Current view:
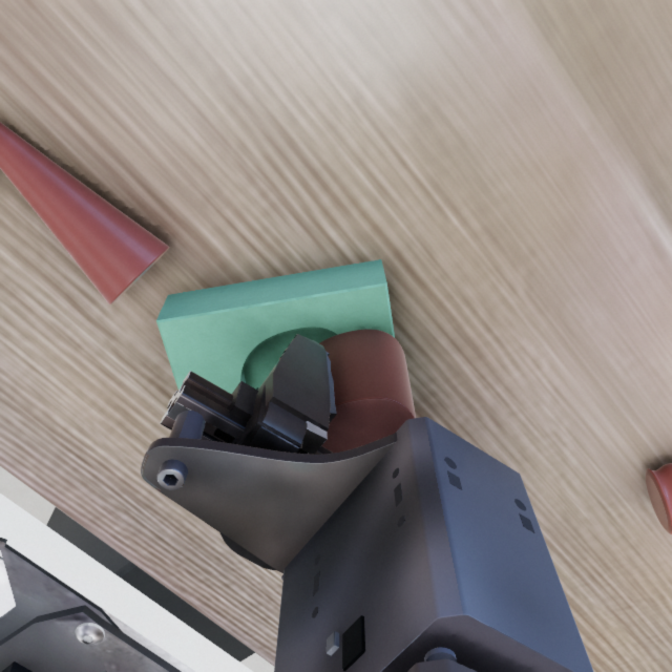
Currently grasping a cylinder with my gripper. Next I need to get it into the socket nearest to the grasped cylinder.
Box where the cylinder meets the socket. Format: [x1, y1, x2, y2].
[200, 210, 610, 620]
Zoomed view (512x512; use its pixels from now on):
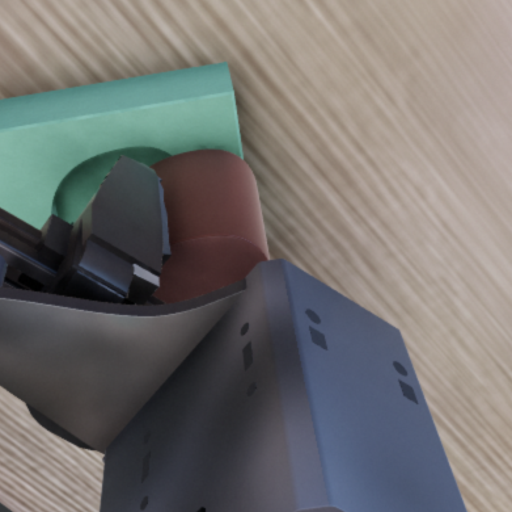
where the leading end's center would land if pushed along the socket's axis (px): (190, 212)
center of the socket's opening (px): (122, 217)
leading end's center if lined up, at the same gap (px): (122, 221)
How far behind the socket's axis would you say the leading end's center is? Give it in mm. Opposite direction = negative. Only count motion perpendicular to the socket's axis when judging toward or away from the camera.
-0.9
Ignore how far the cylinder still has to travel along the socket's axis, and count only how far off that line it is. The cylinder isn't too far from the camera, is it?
No, it isn't.
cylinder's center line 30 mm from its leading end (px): (196, 285)
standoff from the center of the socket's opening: 1.8 mm
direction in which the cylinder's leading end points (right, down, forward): [-0.02, -0.45, 0.89]
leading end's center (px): (190, 216)
